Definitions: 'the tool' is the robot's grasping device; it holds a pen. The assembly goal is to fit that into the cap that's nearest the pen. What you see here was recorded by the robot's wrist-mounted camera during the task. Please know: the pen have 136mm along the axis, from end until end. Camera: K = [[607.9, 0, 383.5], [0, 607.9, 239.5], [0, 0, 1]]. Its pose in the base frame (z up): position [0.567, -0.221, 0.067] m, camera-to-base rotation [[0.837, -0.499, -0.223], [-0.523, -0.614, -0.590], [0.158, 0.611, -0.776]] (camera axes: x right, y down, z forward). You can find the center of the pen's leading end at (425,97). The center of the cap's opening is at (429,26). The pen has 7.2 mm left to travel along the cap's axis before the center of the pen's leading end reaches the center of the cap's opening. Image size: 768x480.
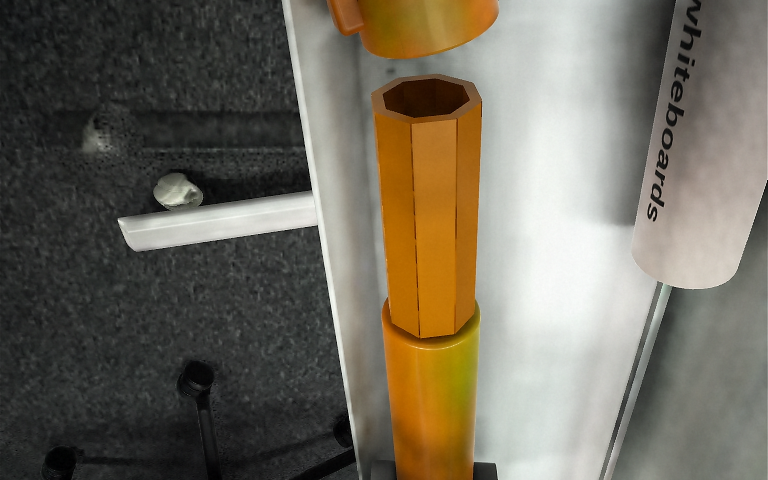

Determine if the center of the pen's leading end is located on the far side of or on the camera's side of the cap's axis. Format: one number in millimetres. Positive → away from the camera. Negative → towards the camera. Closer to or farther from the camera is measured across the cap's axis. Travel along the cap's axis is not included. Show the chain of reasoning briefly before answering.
Leading end at (425,97), cap at (429,26)
Gap along the axis ≈ 7.2 mm
Pushed straight in, it lands at (412,41)
Its miss has a component of 10.2 px towards the camera
Scale that way ≈ 3.42 px/mm
Offset = 10.2 / 3.42 = 3.0 mm
So: -3.0

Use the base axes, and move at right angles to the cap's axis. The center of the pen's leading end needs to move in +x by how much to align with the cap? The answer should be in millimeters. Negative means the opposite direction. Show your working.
Move right ≈ 2.3 mm, along [0.95, -0.30, 0.13]
Move away from the camera ≈ 3.0 mm, along [0.12, -0.04, -0.99]
x: 2.3 × 0.95 + 3.0 × 0.12 = 2.5 mm
So: 2.5

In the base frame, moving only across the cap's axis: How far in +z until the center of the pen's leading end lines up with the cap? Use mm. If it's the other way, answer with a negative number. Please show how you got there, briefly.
Move right ≈ 2.3 mm, along [0.95, -0.30, 0.13]
Move away from the camera ≈ 3.0 mm, along [0.12, -0.04, -0.99]
z: 2.3 × 0.13 + 3.0 × -0.99 = -2.7 mm
So: -2.7

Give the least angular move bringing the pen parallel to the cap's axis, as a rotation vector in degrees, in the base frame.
[0, 0, 11]

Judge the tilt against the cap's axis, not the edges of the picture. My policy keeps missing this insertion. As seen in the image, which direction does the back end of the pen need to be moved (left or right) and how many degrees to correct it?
Right, 11 degrees

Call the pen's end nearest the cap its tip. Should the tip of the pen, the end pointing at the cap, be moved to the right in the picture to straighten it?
No

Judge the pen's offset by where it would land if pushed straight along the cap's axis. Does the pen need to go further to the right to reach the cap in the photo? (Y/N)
Y

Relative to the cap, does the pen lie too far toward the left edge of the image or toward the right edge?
It lies too far toward the left edge.

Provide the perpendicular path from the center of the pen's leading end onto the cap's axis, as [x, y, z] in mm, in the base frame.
[2.5, -0.8, -2.7]

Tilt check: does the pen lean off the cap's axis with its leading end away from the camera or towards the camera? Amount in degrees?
2° away

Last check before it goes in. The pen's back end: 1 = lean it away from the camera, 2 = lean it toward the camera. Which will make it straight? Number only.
1

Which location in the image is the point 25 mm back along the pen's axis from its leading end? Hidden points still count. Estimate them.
(429,254)

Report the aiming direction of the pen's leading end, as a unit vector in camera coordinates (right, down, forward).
[-0.06, -0.78, -0.62]

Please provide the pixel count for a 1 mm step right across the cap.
8.7

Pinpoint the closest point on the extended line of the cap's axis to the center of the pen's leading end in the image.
(441,81)

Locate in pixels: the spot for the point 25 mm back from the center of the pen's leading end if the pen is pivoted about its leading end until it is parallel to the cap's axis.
(460,247)
